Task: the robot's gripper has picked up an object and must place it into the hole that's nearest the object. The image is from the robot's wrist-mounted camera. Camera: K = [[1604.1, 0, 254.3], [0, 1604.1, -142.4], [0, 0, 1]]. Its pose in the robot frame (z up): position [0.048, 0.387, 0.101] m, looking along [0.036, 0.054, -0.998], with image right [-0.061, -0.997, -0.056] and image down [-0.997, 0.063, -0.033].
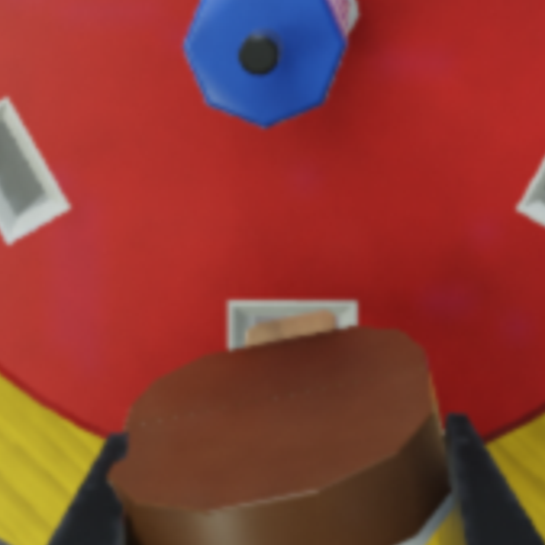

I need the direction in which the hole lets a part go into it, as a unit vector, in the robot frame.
[0.00, 0.00, -1.00]
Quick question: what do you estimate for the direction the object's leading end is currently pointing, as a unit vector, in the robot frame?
[0.08, 0.00, -1.00]
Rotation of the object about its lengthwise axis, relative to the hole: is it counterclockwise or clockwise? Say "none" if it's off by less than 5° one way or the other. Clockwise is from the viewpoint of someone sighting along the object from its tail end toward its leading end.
counterclockwise
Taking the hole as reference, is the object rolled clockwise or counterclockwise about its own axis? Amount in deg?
counterclockwise, 11.7°
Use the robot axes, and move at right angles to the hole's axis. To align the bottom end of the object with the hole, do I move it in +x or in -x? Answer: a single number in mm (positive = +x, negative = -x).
-4.5
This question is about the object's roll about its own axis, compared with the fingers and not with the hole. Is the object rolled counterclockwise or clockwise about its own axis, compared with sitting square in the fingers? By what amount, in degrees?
counterclockwise, 12.8°
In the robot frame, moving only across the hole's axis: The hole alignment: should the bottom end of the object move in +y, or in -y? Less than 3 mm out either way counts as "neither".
neither
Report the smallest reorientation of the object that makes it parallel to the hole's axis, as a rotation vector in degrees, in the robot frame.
[0, 5, 0]
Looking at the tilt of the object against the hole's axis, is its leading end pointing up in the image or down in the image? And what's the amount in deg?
up, 4.8°
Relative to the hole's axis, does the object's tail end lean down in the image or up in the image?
down
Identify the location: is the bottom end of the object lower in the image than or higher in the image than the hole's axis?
higher
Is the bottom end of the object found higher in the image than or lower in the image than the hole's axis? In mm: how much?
higher, 4.6 mm
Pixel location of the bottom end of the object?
(294, 321)
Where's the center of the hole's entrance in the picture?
(292, 338)
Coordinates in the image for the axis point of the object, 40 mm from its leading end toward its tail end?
(279, 498)
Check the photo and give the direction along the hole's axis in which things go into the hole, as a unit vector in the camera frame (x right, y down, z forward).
[0.06, 0.03, 1.00]
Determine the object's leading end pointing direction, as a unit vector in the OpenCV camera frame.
[0.05, -0.05, 1.00]
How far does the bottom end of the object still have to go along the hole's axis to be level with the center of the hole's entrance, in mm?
Hard to tell when looking along the axis: roughly 0 to 16 mm. A side view would settle it.
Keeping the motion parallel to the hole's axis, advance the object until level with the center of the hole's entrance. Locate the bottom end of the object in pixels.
(297, 295)
